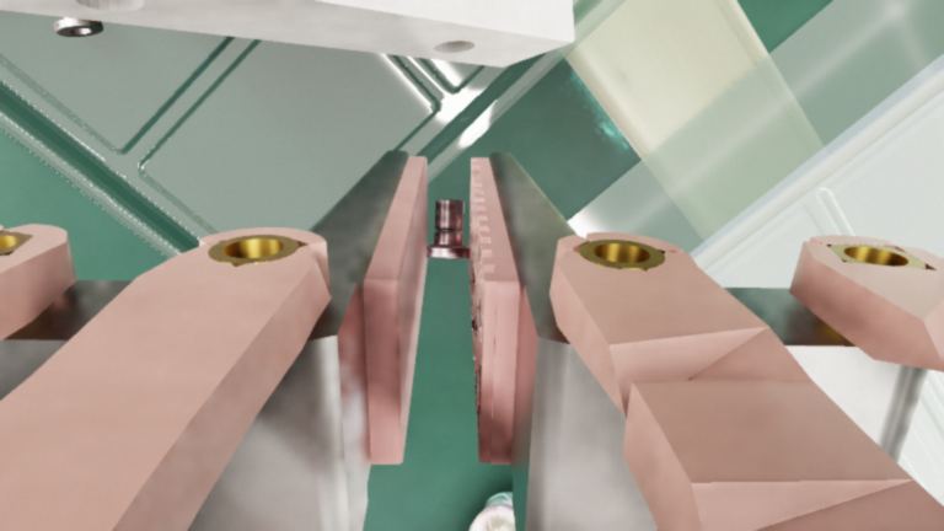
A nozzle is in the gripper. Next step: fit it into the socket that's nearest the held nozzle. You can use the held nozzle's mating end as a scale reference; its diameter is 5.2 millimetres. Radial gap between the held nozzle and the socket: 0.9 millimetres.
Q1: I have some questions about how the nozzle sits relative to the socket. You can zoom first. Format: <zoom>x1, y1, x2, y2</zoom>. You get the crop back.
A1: <zoom>280, 0, 640, 360</zoom>
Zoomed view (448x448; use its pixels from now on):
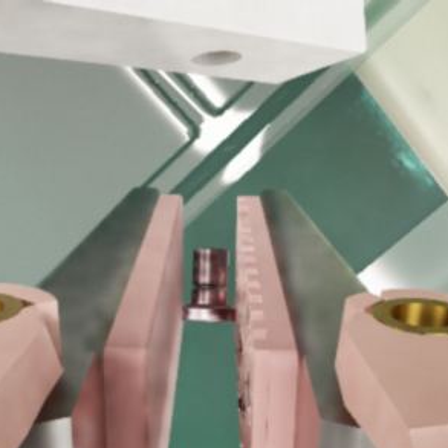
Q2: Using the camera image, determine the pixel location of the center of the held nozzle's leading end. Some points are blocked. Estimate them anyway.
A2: (211, 250)
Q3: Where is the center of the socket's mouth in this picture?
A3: (216, 58)
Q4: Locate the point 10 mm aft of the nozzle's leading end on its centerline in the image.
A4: (209, 319)
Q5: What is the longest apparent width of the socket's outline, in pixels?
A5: 52
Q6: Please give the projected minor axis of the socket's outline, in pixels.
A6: 14
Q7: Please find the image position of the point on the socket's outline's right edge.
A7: (242, 56)
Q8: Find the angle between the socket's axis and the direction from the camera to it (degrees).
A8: 75
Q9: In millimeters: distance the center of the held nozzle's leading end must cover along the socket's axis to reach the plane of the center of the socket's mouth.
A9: 25.8 mm
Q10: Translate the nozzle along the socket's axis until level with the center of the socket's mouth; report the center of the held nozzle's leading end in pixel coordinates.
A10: (195, 66)
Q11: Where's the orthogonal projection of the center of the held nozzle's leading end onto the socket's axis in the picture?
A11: (232, 247)
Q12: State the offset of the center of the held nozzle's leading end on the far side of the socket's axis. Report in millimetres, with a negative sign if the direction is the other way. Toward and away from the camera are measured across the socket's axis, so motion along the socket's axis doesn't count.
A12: 3.3
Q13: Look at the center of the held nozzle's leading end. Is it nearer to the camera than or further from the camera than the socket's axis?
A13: further
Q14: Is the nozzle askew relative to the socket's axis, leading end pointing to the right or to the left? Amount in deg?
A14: 7° right
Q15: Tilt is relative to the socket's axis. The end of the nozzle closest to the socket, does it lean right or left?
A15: It leans right.
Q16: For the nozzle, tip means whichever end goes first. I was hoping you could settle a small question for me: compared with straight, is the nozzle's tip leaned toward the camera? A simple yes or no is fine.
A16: No
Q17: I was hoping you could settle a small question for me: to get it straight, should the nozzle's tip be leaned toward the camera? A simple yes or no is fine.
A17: Yes
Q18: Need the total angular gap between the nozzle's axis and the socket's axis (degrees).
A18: 8
